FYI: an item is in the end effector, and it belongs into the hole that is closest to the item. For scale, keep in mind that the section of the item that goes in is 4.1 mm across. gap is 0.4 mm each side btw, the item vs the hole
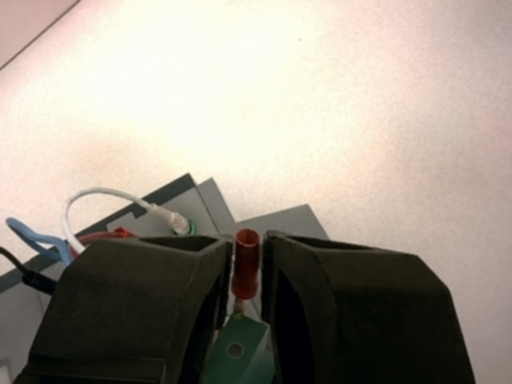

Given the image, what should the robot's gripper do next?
Swing the item's rear end 3.0° to the far side, pivoting on its leading end. Move the item 10 mm to the near side. Then guide it straight in.
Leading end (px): [238, 317]
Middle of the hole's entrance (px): [235, 350]
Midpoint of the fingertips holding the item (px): [246, 263]
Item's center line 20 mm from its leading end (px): [240, 286]
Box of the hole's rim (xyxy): [227, 343, 242, 357]
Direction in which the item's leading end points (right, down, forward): [-0.07, 0.68, 0.73]
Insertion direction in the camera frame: [-0.07, 0.72, 0.70]
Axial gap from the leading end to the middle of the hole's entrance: 5 mm
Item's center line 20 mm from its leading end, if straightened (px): [240, 283]
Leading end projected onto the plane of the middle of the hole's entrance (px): [237, 323]
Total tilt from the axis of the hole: 3.0°
